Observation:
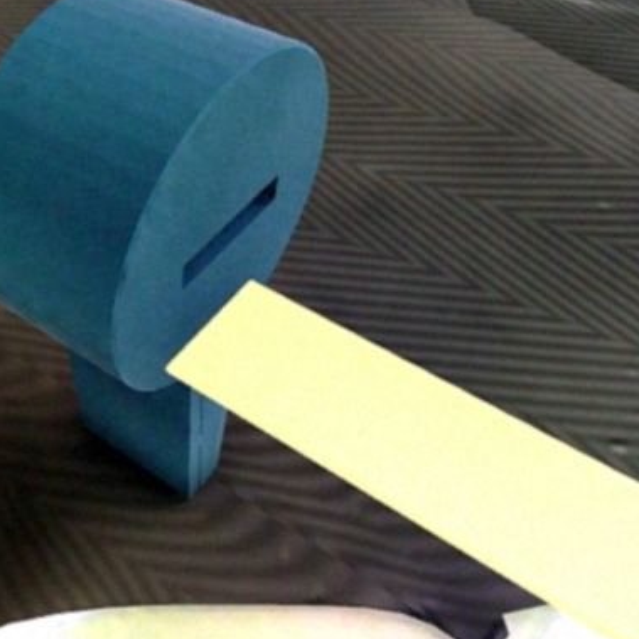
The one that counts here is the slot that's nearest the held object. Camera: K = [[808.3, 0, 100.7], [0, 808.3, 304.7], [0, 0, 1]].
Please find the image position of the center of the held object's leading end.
(209, 322)
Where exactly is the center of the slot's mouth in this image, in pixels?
(232, 230)
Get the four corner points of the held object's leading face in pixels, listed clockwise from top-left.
(250, 278), (248, 285), (165, 371), (166, 364)
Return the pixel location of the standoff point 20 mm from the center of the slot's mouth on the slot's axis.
(336, 281)
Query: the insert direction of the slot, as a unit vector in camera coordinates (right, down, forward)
[-0.77, -0.46, 0.45]
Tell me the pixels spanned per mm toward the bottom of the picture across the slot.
5.9
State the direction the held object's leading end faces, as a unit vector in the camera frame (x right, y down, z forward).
[-0.79, -0.47, 0.40]
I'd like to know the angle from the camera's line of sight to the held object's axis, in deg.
74 degrees
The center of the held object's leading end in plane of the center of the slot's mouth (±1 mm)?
no
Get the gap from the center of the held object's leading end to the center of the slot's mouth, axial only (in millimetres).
8 mm
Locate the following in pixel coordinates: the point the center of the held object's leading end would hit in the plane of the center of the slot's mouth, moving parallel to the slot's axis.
(170, 300)
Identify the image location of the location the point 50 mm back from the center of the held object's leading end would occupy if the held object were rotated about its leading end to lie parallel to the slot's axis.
(525, 500)
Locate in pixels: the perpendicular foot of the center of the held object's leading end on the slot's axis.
(271, 249)
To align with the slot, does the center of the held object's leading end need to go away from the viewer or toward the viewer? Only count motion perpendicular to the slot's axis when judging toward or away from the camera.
away
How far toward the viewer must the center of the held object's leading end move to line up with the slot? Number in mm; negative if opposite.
-10
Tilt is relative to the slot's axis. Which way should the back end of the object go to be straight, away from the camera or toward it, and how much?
Toward the camera, 3 degrees.
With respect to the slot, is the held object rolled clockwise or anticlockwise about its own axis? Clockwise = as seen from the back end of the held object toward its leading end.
clockwise
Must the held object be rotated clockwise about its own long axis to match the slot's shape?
no
